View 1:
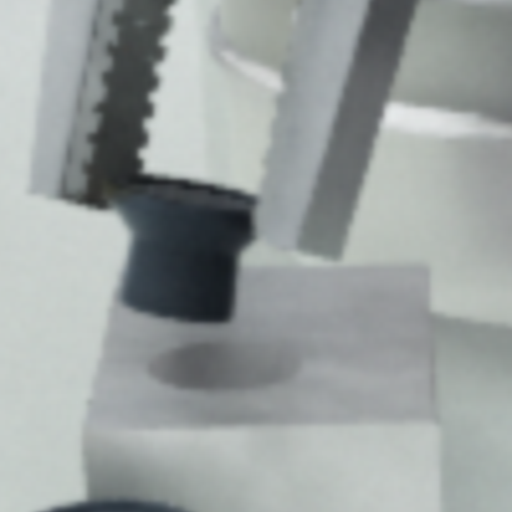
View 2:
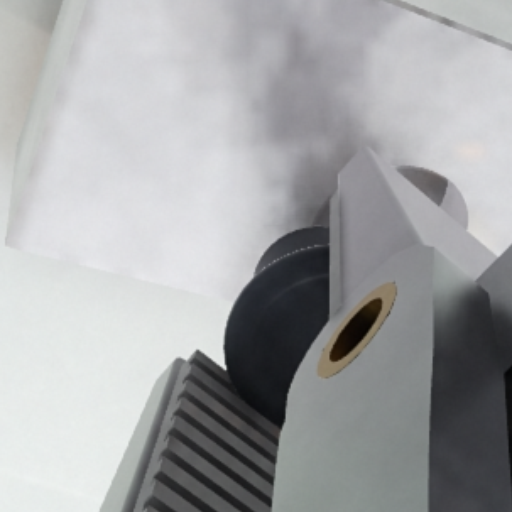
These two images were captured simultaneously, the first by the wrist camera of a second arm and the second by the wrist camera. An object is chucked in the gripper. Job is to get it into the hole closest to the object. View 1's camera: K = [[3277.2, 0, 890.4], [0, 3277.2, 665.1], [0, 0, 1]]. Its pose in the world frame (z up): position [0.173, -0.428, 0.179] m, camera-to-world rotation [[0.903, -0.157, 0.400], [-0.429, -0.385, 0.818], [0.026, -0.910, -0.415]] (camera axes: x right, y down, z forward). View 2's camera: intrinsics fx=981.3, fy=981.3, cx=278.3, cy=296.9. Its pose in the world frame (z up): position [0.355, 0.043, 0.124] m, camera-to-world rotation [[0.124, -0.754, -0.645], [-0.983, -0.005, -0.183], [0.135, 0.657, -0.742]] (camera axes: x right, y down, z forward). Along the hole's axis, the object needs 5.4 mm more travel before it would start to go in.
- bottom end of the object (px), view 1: (175, 310)
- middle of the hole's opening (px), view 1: (225, 365)
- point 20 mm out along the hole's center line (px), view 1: (216, 227)
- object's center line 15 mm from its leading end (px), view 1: (191, 206)
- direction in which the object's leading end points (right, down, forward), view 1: [-0.20, 0.95, 0.25]
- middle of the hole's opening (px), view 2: (389, 233)
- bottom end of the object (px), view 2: (314, 282)
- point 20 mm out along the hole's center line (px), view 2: (426, 337)
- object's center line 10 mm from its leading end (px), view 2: (324, 319)
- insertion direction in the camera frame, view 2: [-0.13, -0.66, 0.74]
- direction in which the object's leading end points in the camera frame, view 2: [-0.08, -0.46, 0.88]
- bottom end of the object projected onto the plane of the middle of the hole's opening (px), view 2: (308, 256)
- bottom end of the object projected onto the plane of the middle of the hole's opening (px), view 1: (177, 346)
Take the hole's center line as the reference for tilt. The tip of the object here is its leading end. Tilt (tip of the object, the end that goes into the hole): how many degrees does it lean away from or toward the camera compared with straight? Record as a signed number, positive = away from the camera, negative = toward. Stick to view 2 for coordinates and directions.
14°
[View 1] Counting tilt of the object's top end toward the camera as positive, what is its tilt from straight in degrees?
-8°
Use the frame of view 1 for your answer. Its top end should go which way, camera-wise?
Toward the camera.
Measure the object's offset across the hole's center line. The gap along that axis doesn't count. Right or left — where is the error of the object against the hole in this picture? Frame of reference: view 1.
Left
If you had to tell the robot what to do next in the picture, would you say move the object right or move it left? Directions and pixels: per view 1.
I'd say move it right.
